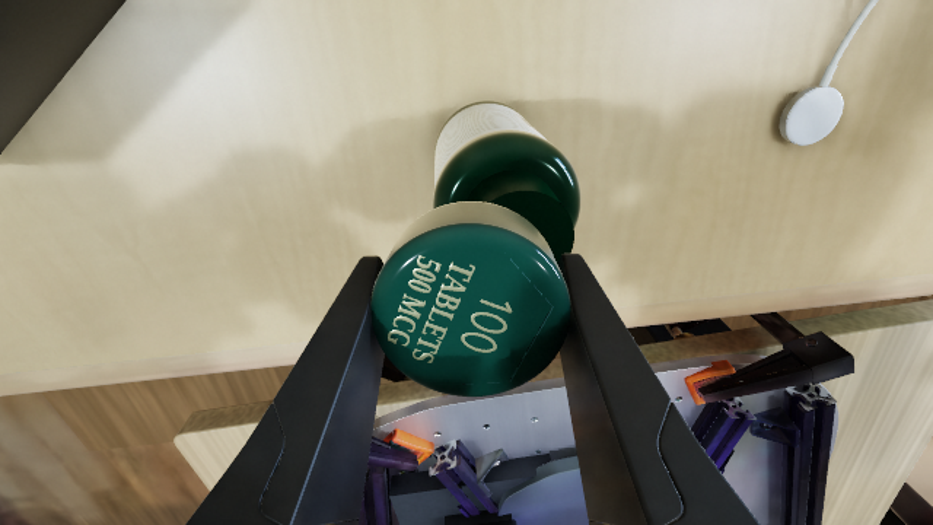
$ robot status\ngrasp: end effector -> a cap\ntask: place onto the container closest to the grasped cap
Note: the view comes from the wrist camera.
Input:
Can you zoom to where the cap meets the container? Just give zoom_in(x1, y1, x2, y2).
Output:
zoom_in(300, 80, 690, 470)
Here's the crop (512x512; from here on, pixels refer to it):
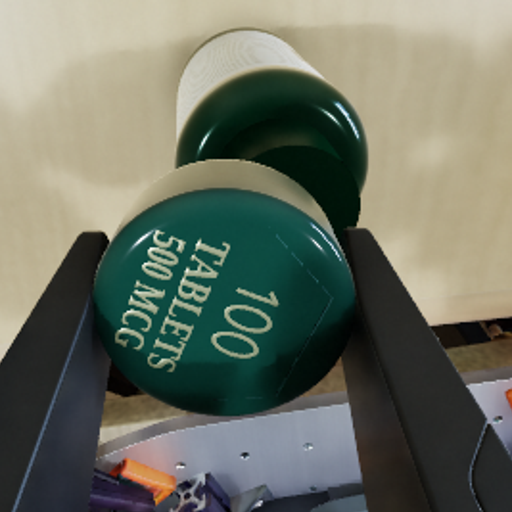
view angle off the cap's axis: 27.2 degrees
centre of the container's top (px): [289, 213]
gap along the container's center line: 22 mm
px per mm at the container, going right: 4.6
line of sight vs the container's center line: 27.9 degrees
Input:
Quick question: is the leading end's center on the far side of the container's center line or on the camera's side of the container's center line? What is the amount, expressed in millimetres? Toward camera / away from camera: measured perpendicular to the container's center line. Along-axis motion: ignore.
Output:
camera's side, 5 mm
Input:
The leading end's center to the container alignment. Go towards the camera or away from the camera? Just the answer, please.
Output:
away
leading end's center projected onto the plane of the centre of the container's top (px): [217, 211]
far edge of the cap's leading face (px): [251, 353]
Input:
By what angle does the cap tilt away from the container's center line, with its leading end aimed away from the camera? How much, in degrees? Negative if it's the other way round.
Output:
5.2
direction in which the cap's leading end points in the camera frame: [0.03, -0.41, 0.91]
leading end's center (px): [224, 265]
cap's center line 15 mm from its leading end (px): [223, 309]
